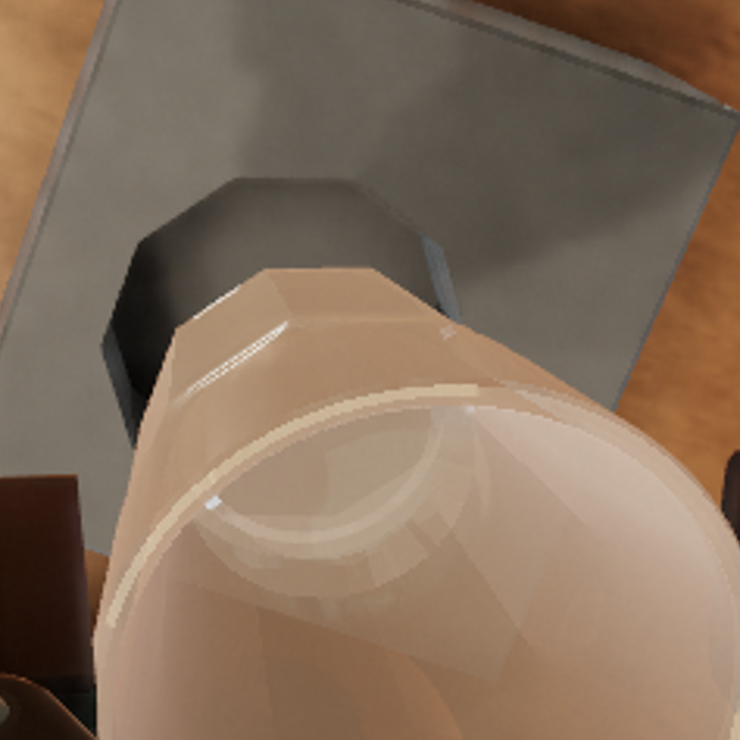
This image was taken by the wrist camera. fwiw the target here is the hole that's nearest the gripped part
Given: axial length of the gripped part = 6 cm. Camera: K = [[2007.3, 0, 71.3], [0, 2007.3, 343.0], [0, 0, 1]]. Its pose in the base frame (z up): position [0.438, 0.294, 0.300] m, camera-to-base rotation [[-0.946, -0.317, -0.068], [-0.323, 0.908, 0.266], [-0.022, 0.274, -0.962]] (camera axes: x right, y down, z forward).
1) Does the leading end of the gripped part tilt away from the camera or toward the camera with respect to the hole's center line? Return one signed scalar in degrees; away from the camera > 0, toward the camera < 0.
-5

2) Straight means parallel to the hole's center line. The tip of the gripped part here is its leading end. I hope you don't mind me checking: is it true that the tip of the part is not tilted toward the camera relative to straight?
No

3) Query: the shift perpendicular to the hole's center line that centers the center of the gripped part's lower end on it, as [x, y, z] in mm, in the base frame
[-3.5, 5.6, 0.0]

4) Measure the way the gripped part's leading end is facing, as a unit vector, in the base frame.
[0.09, -0.04, -1.00]

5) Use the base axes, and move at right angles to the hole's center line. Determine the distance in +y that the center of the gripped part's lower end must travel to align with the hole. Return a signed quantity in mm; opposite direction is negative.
5.6

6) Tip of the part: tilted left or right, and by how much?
Left by 3°

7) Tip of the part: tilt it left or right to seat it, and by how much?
Right by 3°

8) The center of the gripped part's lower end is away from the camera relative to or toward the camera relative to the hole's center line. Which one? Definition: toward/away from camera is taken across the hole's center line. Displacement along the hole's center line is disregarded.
toward

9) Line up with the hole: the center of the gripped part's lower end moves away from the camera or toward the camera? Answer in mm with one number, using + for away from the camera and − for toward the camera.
6.6
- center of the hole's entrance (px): (285, 351)
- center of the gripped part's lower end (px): (308, 417)
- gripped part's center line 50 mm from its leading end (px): (403, 642)
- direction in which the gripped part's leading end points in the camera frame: [-0.05, -0.34, 0.94]
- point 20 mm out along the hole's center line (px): (298, 397)
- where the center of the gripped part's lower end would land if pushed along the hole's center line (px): (274, 303)
